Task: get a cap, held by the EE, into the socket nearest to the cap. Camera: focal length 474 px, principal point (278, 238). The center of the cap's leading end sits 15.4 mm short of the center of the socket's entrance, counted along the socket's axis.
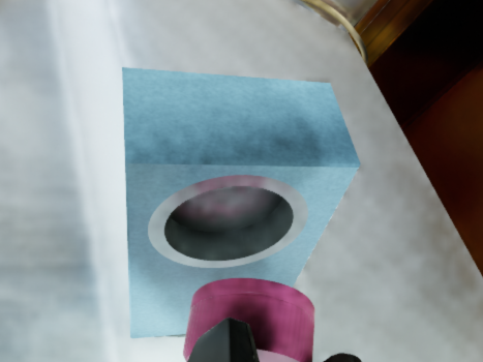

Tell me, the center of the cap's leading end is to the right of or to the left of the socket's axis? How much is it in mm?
right, 2.4 mm

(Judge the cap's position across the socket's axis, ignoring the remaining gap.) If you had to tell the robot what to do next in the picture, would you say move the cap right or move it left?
I'd say move it left.

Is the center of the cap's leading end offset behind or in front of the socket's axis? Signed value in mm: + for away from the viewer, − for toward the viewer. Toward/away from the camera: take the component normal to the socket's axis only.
13.6

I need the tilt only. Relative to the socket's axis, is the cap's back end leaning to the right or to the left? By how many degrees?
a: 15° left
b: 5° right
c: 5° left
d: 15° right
a

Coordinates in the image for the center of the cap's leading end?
(253, 305)

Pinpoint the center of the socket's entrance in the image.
(230, 227)

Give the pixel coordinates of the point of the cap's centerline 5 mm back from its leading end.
(251, 323)

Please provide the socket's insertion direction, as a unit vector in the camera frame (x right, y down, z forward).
[-0.19, -0.83, 0.52]

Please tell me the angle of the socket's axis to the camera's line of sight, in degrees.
56°

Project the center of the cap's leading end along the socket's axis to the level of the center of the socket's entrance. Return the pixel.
(244, 253)

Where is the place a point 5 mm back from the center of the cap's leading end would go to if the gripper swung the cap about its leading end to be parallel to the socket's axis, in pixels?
(257, 323)
